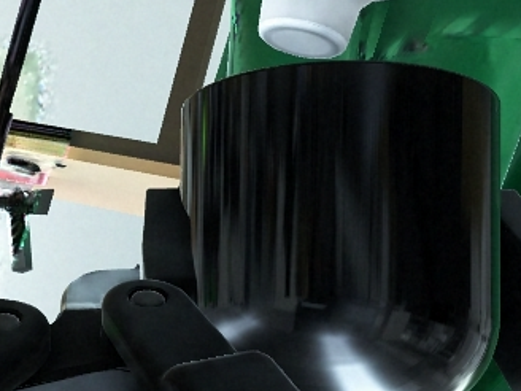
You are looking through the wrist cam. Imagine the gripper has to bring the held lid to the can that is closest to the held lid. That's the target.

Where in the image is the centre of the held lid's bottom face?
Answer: (335, 114)
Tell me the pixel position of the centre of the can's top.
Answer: (300, 43)
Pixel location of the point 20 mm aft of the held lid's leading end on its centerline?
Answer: (334, 228)
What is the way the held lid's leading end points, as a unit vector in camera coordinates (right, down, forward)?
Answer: [0.04, -0.99, 0.15]
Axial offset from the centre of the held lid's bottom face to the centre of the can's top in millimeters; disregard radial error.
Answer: 10.3 mm
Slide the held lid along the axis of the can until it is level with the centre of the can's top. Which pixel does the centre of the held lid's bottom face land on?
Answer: (349, 58)
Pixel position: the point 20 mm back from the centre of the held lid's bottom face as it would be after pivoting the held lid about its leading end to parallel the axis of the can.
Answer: (308, 225)
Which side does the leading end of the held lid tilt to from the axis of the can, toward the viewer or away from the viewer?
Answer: Away
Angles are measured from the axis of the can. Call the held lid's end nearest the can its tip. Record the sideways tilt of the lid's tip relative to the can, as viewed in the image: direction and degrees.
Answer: Left, 12.6°
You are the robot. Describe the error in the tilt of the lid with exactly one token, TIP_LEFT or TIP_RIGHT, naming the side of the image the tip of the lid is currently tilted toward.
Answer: TIP_LEFT
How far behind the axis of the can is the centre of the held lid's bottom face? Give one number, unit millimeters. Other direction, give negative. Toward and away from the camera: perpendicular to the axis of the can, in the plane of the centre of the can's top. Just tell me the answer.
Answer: 2.3
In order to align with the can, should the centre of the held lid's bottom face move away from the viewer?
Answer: No
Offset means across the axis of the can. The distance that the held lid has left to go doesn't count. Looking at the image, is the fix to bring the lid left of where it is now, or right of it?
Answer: The fix is to bring it left.
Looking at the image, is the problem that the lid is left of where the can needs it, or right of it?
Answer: It's right of it.
